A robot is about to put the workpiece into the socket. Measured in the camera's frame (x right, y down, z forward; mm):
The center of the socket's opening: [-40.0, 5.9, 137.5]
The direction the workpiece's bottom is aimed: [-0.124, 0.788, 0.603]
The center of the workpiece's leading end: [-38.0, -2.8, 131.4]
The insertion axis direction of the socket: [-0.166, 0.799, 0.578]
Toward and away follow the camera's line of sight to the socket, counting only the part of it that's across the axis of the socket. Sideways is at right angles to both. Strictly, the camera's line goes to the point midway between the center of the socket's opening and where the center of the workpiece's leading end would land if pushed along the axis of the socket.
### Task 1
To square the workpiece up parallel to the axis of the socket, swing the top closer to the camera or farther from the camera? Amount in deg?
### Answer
1° farther

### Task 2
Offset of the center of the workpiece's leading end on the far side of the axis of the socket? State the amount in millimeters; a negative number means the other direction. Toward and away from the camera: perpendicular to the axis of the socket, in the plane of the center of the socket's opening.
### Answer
0

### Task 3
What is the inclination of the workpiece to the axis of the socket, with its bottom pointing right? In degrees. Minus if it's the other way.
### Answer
+3
